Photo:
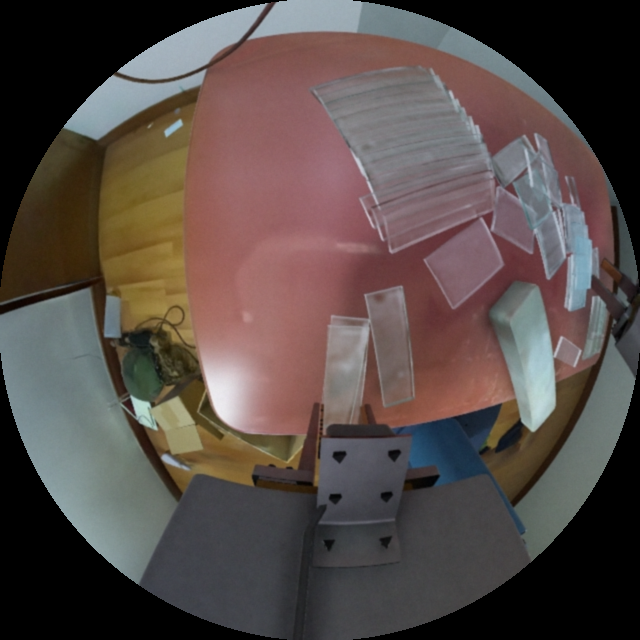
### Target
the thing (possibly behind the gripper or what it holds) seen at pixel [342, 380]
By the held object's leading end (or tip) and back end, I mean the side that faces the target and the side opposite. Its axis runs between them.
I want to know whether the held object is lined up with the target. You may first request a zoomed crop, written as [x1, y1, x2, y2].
[240, 270, 440, 470]
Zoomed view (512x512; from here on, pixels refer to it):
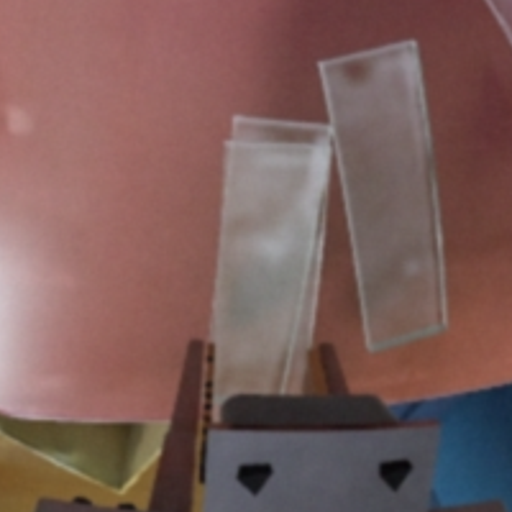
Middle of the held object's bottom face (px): (264, 312)
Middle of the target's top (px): (261, 283)
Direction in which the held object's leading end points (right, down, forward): [0.03, -0.14, 0.99]
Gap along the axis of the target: 8.2 mm
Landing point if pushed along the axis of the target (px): (261, 297)
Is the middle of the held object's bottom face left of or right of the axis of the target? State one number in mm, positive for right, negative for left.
-0.8
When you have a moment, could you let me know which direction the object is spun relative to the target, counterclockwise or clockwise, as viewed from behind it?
Counterclockwise
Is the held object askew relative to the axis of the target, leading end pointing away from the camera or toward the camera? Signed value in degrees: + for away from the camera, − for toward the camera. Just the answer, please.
+6.8
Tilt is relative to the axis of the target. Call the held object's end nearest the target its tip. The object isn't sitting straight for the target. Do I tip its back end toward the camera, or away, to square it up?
Away
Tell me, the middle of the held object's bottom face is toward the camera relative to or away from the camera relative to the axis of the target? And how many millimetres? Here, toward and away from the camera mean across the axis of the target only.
Away, 4.4 mm
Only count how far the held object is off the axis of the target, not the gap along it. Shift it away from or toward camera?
Toward
